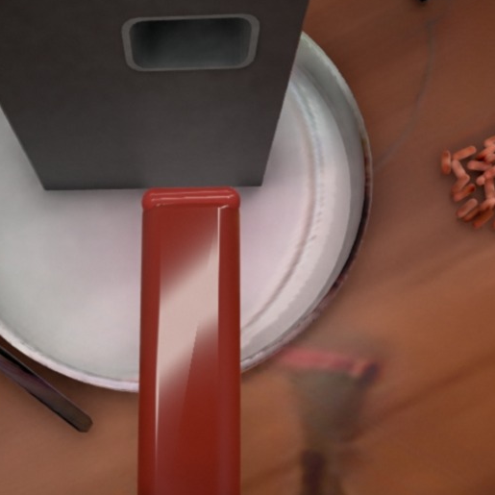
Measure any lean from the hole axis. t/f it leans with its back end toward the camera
false
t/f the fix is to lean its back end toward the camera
true
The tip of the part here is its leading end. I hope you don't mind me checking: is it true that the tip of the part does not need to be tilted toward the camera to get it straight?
Yes
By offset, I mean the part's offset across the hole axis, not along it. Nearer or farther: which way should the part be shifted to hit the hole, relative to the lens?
Nearer
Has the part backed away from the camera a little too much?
Yes
